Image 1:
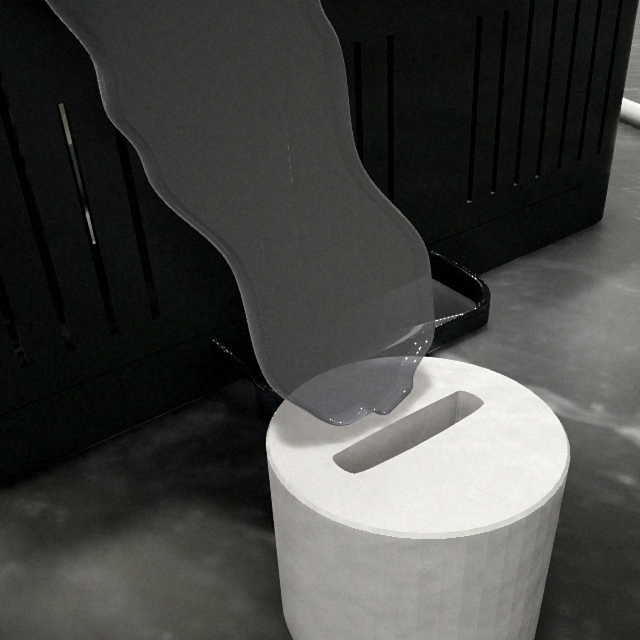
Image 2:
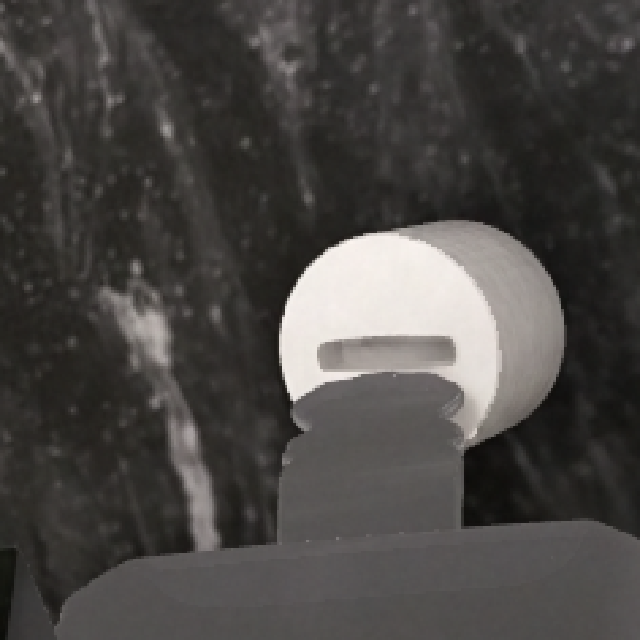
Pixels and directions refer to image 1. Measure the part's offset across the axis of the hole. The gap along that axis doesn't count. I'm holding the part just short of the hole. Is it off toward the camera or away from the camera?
It's off away from the camera.

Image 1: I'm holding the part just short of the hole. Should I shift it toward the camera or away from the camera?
I should shift it toward the camera.

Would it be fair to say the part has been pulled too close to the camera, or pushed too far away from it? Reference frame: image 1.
pushed

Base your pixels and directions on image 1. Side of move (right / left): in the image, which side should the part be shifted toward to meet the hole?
Right

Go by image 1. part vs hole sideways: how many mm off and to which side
2.5 mm, left

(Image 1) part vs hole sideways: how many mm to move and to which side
2.5 mm, right

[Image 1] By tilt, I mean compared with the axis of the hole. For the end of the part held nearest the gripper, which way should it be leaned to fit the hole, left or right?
right

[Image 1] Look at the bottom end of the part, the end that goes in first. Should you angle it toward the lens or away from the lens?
toward
